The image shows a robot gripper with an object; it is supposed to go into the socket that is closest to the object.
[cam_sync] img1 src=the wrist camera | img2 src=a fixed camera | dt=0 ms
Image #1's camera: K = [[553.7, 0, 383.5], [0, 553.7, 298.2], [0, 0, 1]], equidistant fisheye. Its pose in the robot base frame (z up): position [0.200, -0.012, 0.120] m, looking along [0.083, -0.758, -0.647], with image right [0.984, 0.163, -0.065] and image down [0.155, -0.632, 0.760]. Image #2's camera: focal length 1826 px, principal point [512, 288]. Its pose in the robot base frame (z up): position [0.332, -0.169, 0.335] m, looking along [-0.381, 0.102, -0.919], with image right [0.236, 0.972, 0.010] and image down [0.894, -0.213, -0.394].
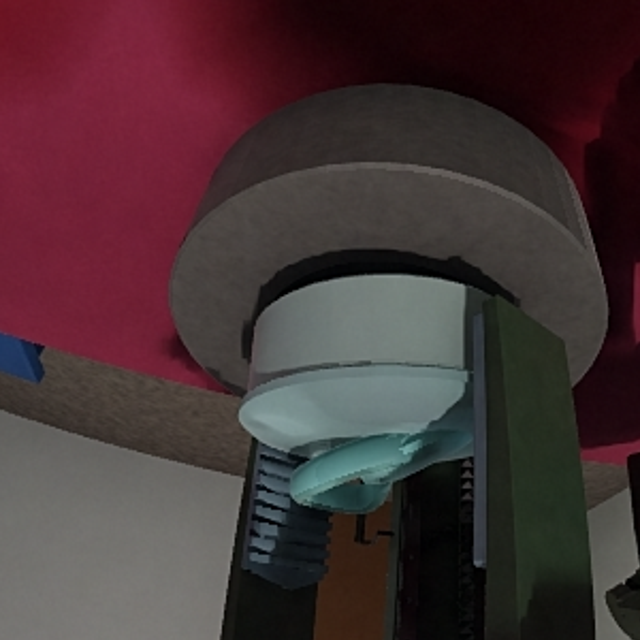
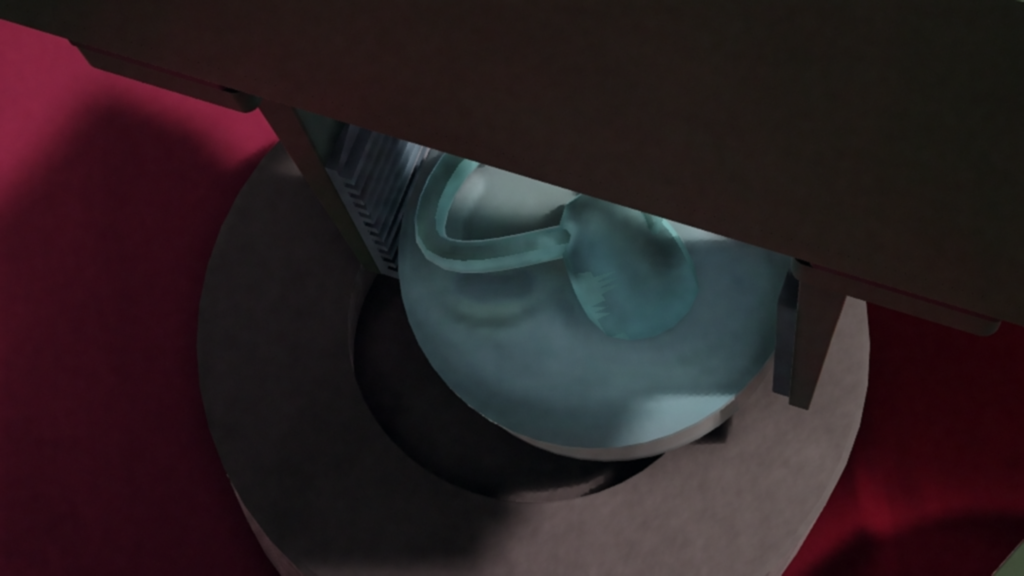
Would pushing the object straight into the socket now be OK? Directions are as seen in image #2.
No. Tilt the object's back end 8 deg right and 9 deg to the far side, pivoting on its leading end. Shift the object 13 mm left and 6 mm to the near side. Then push it straight in.
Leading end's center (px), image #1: [387, 340]
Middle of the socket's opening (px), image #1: [384, 347]
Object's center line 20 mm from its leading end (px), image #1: [387, 420]
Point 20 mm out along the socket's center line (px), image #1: [379, 412]
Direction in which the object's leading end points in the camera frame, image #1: [0.00, -0.87, 0.48]
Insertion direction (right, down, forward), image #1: [0.06, -0.76, 0.65]
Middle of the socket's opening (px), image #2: [533, 322]
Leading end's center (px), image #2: [610, 282]
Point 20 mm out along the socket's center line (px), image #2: [536, 278]
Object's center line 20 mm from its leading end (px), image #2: [599, 250]
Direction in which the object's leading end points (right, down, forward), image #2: [0.15, 0.26, 0.95]
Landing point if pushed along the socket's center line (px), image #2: [608, 299]
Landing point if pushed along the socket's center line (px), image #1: [389, 315]

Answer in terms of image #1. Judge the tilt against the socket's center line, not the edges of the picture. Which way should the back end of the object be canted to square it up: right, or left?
It should be canted left.

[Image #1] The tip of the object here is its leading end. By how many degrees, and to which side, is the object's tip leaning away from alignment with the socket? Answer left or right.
4 degrees, left

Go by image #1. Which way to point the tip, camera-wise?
Away from the camera.

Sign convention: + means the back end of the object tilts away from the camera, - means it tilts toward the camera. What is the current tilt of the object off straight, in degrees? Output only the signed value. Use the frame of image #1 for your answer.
+11
